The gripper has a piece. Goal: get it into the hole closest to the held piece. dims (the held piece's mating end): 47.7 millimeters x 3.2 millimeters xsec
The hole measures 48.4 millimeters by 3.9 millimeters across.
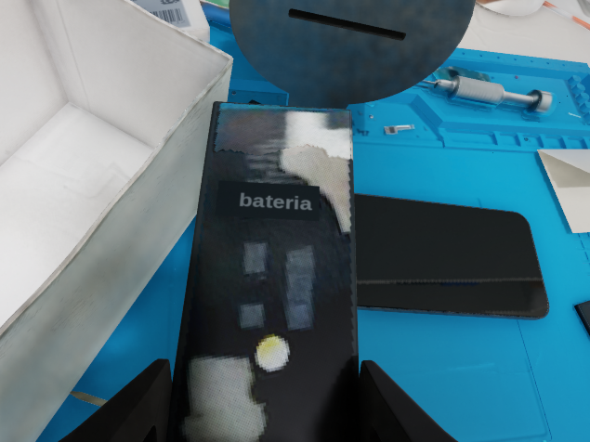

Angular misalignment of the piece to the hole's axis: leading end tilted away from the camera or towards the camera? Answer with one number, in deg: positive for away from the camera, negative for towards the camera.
-1

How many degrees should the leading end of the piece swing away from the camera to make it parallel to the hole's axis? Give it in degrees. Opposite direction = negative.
+1

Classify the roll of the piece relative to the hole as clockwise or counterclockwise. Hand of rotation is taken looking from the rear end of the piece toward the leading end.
counterclockwise

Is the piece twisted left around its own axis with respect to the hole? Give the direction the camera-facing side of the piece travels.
yes

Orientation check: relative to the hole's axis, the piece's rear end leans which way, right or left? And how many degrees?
right, 1°

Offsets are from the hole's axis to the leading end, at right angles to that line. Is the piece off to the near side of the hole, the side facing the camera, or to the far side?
near

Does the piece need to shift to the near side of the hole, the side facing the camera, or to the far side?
far

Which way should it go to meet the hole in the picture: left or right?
Right

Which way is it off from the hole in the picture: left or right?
Left
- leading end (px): [283, 106]
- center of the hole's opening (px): [348, 25]
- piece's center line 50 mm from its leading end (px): [275, 241]
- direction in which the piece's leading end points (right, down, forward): [0.04, -0.91, 0.41]
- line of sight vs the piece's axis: 50°
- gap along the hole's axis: 45.9 mm
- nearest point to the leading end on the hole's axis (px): [349, 117]
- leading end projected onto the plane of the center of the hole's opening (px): [290, 14]
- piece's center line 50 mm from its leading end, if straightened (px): [273, 240]
